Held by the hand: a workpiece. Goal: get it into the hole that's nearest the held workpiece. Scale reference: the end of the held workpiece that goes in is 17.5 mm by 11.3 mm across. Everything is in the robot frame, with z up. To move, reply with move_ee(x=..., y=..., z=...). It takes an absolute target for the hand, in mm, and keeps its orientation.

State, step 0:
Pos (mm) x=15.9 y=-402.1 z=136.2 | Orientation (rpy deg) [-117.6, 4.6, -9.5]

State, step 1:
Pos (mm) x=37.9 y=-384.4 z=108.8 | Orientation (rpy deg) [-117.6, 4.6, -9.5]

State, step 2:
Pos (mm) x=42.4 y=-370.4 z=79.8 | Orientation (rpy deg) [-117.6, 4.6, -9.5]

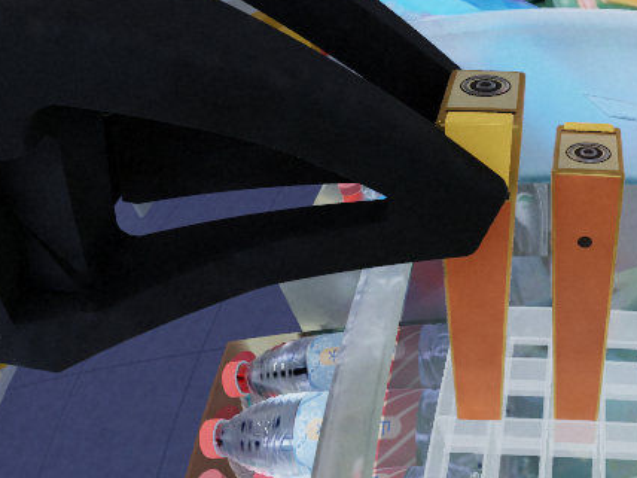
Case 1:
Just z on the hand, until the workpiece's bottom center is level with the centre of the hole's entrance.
move_ee(x=42.4, y=-370.4, z=78.3)
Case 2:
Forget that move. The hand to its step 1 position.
move_ee(x=37.9, y=-384.4, z=108.8)
